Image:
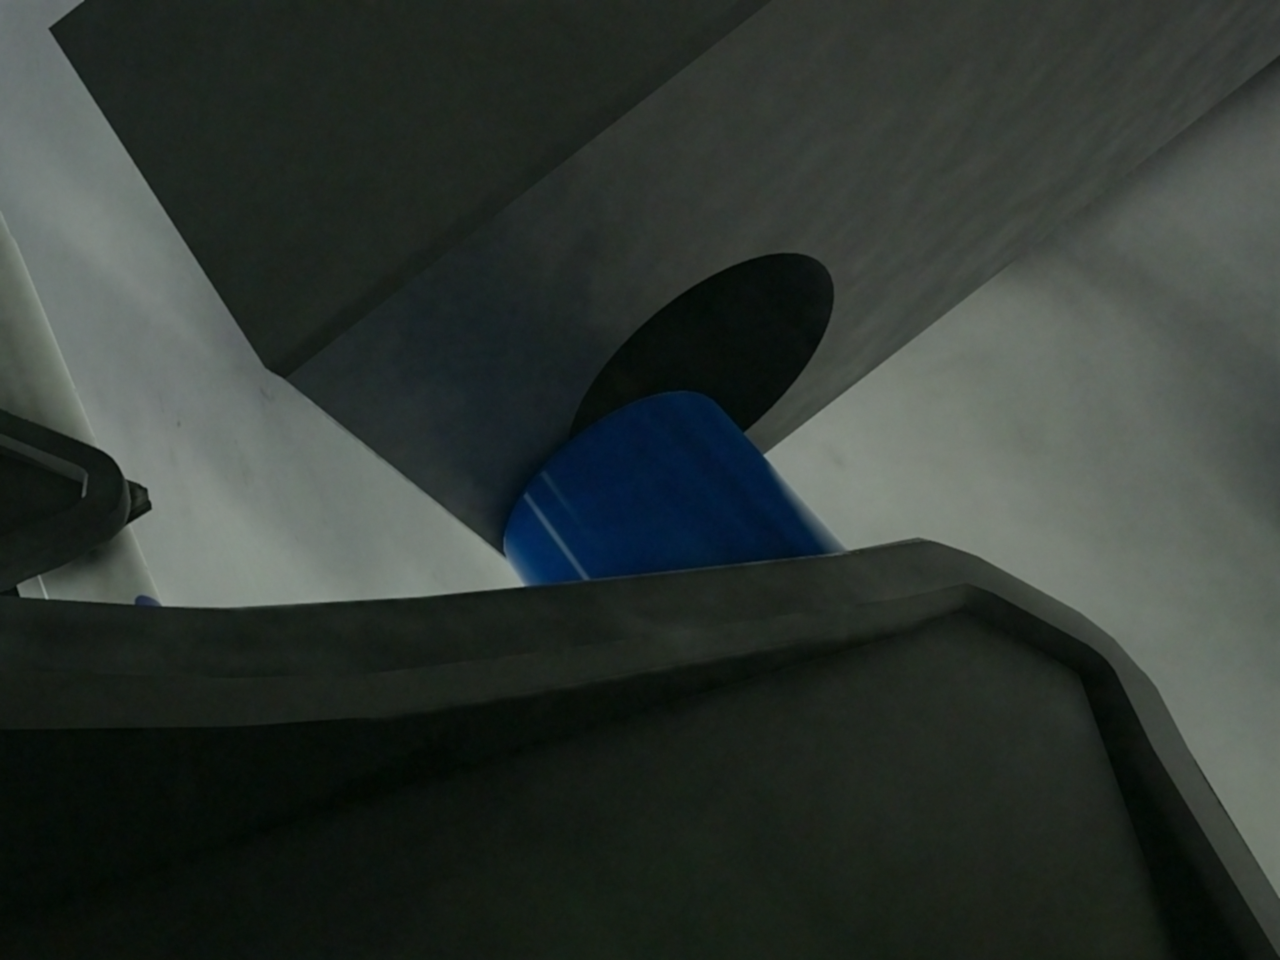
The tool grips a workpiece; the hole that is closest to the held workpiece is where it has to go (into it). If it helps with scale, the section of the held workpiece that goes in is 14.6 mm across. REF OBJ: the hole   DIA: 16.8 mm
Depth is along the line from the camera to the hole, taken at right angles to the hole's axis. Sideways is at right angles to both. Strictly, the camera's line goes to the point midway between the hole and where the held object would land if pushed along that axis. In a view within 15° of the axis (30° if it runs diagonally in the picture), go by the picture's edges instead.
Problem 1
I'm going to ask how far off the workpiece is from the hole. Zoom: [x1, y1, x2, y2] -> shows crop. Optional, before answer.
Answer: [330, 80, 1120, 870]
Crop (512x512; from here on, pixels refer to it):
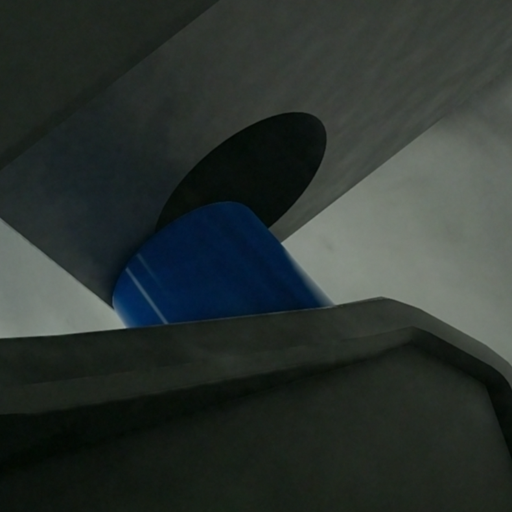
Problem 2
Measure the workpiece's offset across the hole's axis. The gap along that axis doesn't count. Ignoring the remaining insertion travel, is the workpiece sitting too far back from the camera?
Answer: Yes.
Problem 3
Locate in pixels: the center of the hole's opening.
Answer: [242, 194]
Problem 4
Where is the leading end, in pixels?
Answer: [183, 261]
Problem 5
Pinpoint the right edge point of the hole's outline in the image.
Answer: [325, 128]
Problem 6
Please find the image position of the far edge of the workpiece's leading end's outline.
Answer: [208, 286]
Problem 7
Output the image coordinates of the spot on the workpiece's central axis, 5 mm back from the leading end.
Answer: [217, 305]
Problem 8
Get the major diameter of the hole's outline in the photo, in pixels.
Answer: 212
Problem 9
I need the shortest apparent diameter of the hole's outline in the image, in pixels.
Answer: 96
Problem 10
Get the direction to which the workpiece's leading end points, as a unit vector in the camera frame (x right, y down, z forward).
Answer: [-0.55, -0.71, 0.44]
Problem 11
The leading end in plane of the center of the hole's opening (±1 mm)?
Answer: yes
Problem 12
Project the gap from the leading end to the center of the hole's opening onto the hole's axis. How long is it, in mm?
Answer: 0.1 mm
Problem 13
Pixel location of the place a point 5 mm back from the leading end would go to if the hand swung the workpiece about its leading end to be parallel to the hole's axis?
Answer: [217, 305]
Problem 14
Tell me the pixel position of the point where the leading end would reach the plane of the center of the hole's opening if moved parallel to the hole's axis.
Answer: [182, 260]
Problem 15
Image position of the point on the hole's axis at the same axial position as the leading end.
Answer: [243, 195]
